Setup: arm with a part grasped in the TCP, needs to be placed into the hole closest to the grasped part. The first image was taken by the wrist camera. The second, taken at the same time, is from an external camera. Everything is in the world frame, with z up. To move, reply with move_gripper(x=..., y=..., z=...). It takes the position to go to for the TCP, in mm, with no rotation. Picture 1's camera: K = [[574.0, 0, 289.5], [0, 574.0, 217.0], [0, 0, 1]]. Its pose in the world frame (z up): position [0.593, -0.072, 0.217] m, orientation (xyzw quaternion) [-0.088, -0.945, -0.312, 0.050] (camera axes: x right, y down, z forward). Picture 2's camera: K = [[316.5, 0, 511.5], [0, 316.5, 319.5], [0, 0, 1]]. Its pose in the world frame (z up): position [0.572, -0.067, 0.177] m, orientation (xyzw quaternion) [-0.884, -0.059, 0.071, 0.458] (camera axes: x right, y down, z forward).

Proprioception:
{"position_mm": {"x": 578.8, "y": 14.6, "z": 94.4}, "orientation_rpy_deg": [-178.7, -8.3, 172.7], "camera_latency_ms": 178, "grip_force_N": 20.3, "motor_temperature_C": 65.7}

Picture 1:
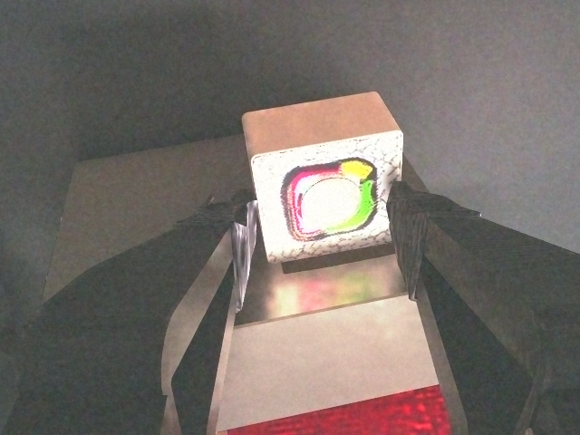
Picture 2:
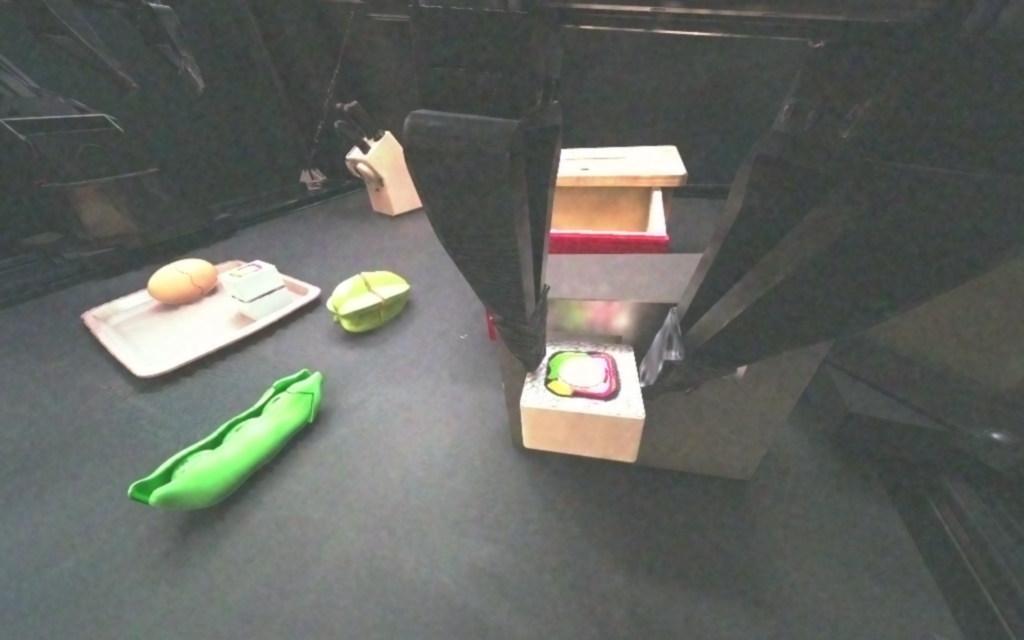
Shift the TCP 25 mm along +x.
move_gripper(x=603.8, y=14.6, z=94.4)
